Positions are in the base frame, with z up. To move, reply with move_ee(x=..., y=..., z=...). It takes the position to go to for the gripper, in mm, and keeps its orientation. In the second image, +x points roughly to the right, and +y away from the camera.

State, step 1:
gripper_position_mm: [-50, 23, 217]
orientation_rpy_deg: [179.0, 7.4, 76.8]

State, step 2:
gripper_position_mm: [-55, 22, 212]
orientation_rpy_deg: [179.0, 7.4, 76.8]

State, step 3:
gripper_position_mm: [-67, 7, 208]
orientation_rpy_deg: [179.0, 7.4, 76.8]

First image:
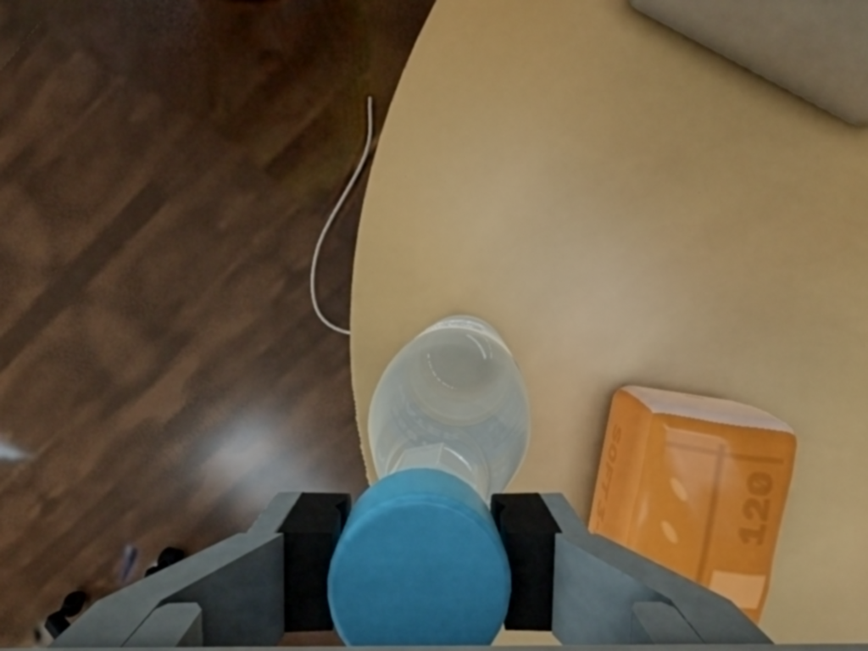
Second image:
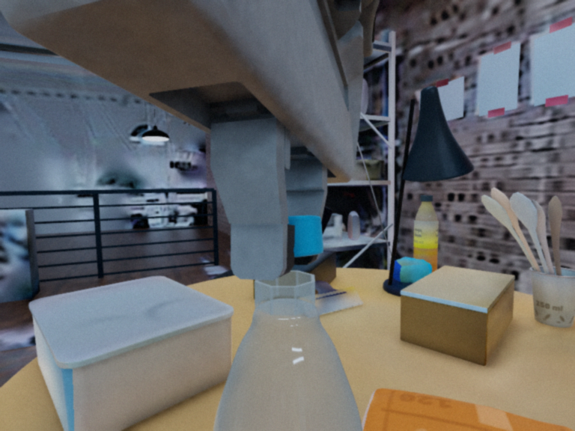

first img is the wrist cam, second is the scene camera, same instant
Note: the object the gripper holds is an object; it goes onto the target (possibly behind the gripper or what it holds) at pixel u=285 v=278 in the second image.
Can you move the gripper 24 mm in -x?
move_ee(x=-91, y=7, z=208)

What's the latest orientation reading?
[179.0, 7.4, 76.8]
